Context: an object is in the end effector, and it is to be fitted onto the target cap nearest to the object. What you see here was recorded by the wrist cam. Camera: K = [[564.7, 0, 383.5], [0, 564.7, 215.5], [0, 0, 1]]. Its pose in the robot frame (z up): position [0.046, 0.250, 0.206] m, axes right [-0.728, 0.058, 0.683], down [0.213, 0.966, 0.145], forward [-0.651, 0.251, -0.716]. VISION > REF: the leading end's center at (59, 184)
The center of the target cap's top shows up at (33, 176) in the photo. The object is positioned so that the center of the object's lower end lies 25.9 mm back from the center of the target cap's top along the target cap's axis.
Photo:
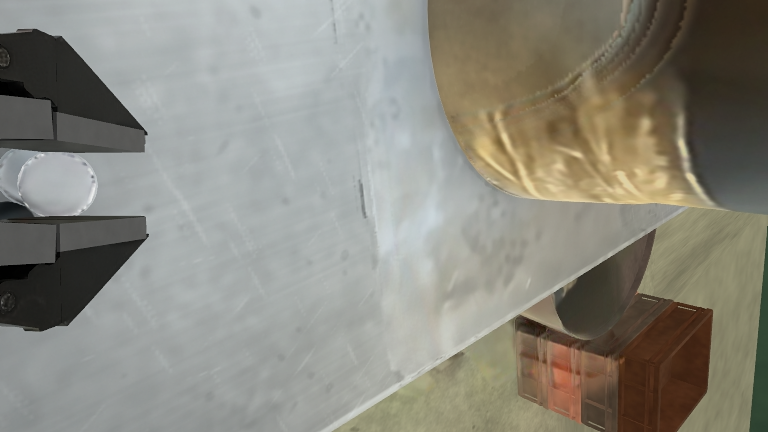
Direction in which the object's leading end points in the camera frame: [-0.43, -0.08, 0.90]
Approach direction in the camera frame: [-0.68, -0.14, 0.72]
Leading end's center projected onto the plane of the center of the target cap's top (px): (36, 175)
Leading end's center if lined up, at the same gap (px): (55, 184)
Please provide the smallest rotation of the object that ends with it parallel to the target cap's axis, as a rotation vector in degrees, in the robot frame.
[-7, -17, 0]
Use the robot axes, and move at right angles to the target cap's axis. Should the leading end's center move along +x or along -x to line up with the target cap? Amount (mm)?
+x, 0.9 mm
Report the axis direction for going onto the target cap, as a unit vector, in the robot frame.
[0.00, 0.00, -1.00]
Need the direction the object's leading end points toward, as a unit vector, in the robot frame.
[-0.29, 0.12, -0.95]
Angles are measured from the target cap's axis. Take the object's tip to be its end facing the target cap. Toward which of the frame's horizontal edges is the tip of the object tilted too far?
Toward the bottom edge
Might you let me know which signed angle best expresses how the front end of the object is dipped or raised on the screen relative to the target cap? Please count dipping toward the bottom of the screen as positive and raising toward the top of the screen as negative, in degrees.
+6°
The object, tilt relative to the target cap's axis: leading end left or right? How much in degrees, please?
Right, 17°
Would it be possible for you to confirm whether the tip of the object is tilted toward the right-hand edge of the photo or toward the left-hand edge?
It is tilted toward the right-hand edge.
